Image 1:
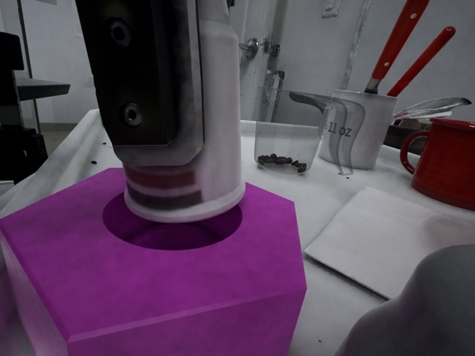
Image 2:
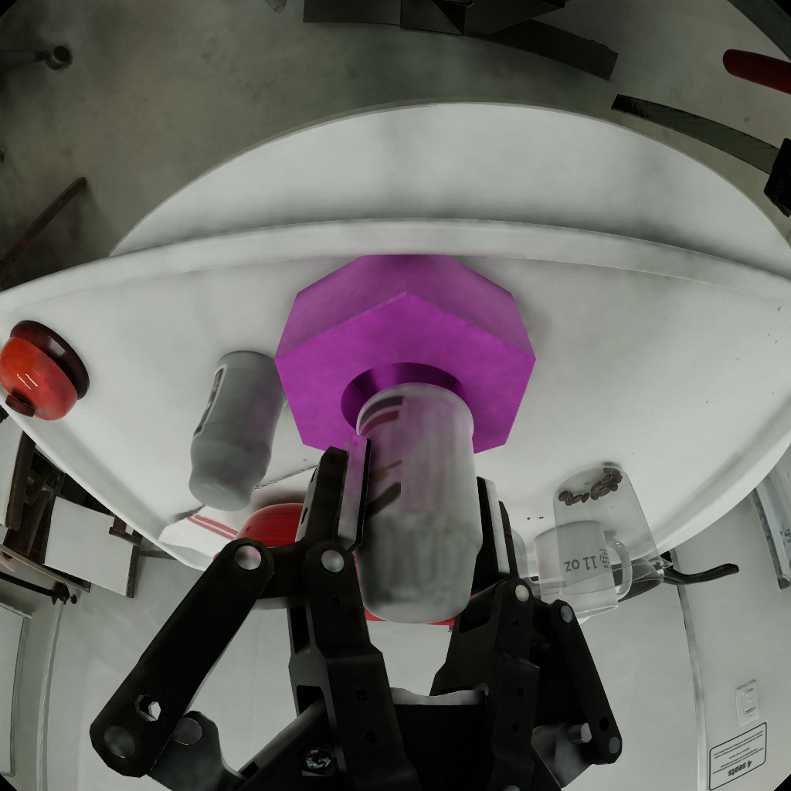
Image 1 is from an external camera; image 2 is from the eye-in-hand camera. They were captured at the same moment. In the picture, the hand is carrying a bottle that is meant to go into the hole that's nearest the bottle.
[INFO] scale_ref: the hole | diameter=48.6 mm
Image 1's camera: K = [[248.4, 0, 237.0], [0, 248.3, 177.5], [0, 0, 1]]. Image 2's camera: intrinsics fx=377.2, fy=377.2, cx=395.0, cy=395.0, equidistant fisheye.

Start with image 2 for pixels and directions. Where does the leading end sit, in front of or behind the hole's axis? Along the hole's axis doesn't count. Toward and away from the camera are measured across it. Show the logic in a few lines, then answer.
Image 2: leading end at (415, 426), hole at (405, 408)
Image 1: leading end at (187, 190), hole at (177, 208)
Let g be the gap along the axis, d the offset away from image 2's camera, and s the offset to the right in image 2
s ≈ 3.7 mm
In image 2 it looks 6.8 mm out along the axis: 0.78 g + 0.63 d - 0.01 s = 6.8
In image 1 it looks 3.6 mm across the axis (right is positive): 0.98 d - 0.2 s = 3.6
Solving: g = 5.2 mm, d = 4.4 mm
Final answer: behind
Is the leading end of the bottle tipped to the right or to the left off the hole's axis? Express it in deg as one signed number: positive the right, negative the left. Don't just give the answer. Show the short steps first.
Leading end at (415, 426)
50 mm back along its center line: (415, 546)
If it were straight, that would be at (417, 555)
The difference has a component of 2.3 px to the left
At about 3.33 px/mm, that's 2.3 / 3.33 = 0.7 mm
Its back end leans asin(0.7 / 50) = 1° that way, so its leading end points to the right
Final answer: 1
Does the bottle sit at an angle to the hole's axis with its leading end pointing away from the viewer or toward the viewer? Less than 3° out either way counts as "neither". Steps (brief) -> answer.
Leading end at (415, 426)
50 mm back along its center line: (415, 546)
If it were straight, that would be at (417, 555)
The difference has a component of 7.5 px toward the viewer
At about 0.97 px/mm, that's 7.5 / 0.97 = 7.7 mm
Its back end leans asin(7.7 / 50) = 9° that way, so its leading end points away from the viewer
Final answer: away
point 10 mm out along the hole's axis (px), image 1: (178, 183)
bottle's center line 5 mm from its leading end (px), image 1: (186, 178)
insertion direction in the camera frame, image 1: [-0.13, 0.93, 0.35]
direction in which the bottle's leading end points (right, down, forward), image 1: [0.01, 0.91, 0.42]
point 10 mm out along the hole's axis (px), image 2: (405, 430)
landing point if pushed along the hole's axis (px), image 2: (414, 415)
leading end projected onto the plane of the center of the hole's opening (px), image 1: (186, 202)
